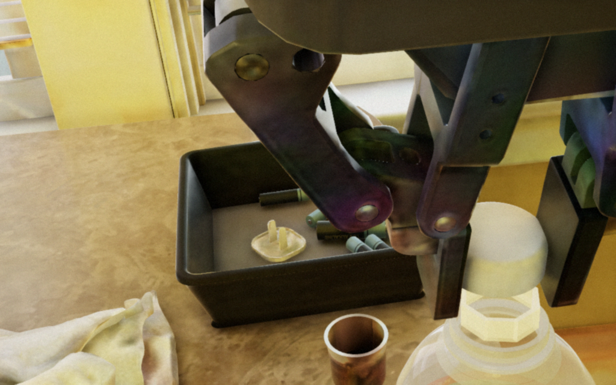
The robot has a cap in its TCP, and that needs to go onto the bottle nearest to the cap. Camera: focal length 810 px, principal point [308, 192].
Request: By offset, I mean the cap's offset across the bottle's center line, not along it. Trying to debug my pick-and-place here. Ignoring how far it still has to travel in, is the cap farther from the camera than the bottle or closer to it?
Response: Closer
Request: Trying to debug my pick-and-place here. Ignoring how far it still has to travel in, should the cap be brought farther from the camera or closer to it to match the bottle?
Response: Farther
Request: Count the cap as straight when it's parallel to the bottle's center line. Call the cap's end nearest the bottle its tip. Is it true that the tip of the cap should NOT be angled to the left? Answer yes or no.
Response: yes
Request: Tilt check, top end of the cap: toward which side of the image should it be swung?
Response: Left
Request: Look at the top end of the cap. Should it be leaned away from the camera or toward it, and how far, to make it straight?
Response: Away from the camera, 6 degrees
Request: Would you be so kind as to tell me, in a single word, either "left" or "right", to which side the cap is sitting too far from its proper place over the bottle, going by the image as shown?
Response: left
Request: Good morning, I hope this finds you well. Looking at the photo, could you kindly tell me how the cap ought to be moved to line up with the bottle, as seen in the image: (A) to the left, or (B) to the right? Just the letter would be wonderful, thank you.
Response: B
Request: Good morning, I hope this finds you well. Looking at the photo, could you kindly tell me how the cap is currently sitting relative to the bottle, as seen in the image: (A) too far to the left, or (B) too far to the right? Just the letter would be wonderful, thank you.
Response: A
